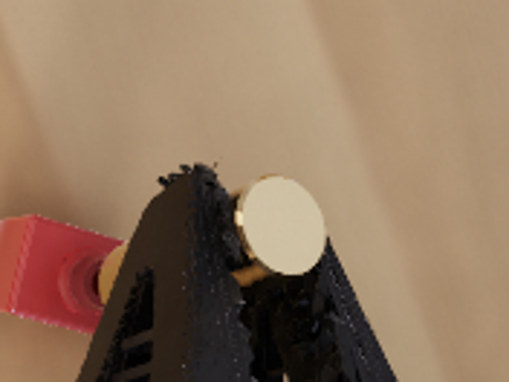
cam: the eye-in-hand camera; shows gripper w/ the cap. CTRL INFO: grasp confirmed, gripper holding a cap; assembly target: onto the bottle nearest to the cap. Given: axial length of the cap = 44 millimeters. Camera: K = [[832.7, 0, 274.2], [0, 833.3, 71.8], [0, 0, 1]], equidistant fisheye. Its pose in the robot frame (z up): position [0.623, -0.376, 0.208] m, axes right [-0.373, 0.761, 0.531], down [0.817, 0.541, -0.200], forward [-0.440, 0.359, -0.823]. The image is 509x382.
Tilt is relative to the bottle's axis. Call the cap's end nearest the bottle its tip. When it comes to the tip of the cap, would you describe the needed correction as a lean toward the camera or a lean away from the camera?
Away
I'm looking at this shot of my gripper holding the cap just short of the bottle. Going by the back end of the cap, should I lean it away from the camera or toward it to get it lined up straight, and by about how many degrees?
Toward the camera, 3°
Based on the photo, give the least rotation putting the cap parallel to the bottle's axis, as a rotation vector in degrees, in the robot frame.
[-2, 13, 0]
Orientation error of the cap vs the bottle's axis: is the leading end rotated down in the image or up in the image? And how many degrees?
13 degrees down
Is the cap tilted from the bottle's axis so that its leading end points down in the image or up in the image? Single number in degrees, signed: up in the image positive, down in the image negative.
-13
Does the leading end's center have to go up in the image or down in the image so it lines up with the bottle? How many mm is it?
0.3 mm up
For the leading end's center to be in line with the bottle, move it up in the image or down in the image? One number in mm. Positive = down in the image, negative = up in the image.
-0.3
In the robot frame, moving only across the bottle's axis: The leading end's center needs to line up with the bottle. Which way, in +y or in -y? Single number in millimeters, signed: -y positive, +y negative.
-0.1
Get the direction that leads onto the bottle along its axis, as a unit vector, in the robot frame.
[0.00, 0.00, -1.00]
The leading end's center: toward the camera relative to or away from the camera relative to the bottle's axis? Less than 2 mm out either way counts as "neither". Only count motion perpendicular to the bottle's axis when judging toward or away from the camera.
neither
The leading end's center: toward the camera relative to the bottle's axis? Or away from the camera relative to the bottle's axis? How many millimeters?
0.2 mm toward
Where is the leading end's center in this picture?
[142, 287]
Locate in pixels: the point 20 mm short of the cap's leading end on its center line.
[198, 263]
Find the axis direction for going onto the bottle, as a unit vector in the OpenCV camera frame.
[-0.53, 0.20, 0.82]
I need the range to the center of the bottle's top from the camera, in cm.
16.8 cm
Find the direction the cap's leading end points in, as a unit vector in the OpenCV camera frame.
[-0.57, 0.40, 0.72]
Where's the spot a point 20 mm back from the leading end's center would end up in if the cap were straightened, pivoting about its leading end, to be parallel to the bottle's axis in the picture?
[192, 291]
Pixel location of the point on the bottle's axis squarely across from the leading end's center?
[144, 286]
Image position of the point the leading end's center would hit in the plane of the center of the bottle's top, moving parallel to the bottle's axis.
[106, 285]
